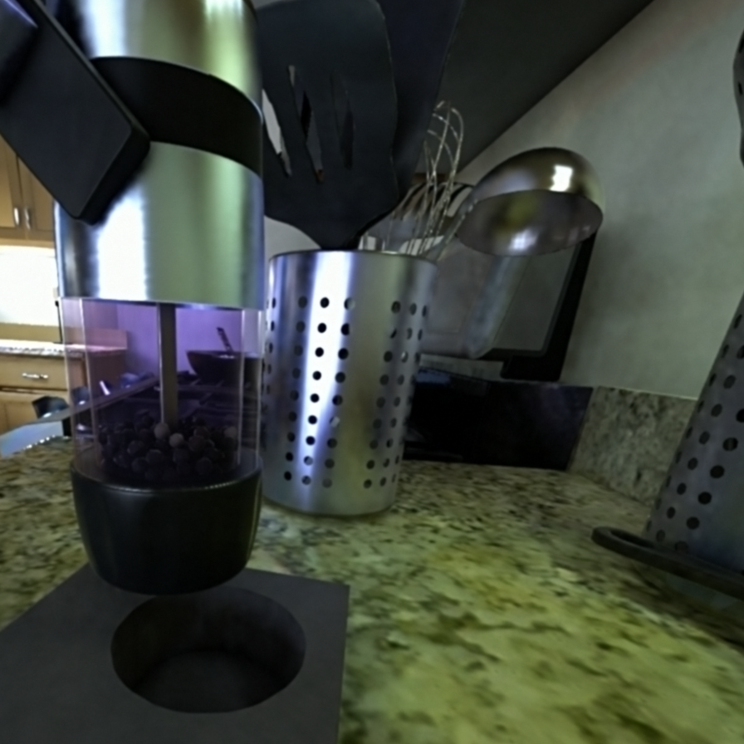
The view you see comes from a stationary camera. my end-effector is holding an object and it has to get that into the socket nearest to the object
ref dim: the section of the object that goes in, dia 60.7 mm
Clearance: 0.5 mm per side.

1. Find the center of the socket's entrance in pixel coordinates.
(211,636)
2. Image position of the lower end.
(173,555)
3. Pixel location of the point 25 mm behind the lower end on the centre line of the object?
(171,489)
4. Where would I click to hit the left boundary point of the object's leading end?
(93,557)
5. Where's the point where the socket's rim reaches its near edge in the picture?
(216,713)
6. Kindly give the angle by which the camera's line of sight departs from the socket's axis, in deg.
52
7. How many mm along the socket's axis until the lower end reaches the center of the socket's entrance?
17.1 mm
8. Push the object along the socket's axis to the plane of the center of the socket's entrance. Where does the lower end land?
(173,596)
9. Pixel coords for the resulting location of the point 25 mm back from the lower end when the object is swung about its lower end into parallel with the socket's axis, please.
(171,488)
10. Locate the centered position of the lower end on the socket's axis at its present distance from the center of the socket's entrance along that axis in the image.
(211,591)
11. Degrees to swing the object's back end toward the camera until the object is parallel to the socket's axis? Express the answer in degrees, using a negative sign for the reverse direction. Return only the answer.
-1
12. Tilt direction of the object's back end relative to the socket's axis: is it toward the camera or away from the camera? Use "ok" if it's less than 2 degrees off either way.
ok
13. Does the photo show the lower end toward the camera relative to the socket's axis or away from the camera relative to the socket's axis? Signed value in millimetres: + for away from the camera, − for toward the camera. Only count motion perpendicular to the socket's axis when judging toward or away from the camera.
24.0
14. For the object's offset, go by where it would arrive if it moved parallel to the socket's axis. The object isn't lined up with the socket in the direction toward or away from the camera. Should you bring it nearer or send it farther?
Nearer
